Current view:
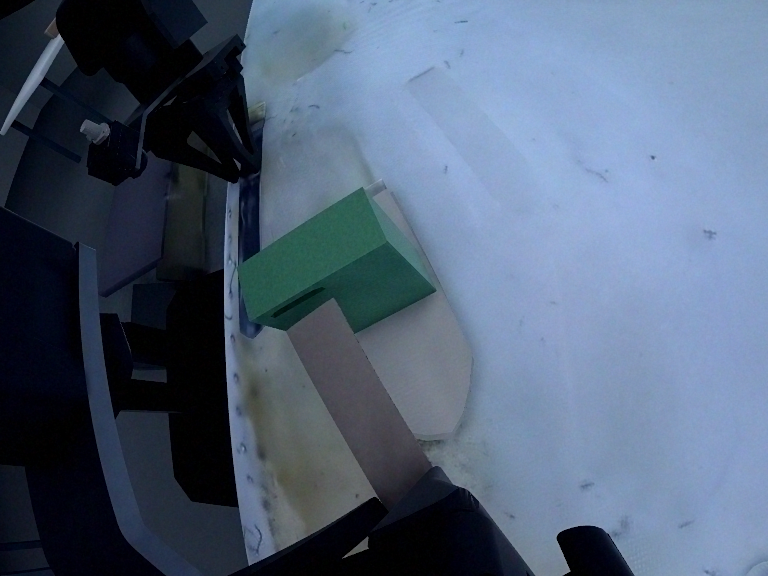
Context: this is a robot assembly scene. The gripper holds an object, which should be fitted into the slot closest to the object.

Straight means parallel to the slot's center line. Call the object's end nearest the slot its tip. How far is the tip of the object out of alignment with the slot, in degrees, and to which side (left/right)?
9 degrees, left
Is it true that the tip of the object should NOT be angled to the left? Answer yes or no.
yes
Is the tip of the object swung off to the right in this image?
No.
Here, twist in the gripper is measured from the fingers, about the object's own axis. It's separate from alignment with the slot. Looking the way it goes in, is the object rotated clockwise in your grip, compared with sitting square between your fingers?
No
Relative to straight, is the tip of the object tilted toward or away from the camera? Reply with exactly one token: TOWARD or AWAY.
TOWARD
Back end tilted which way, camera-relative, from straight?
Away from the camera.
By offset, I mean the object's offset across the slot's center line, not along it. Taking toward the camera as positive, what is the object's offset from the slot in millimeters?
6 mm
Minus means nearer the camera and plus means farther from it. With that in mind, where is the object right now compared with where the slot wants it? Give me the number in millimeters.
-6 mm
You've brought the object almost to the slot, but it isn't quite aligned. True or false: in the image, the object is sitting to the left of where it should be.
False
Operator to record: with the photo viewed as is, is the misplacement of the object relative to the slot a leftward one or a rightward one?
Rightward
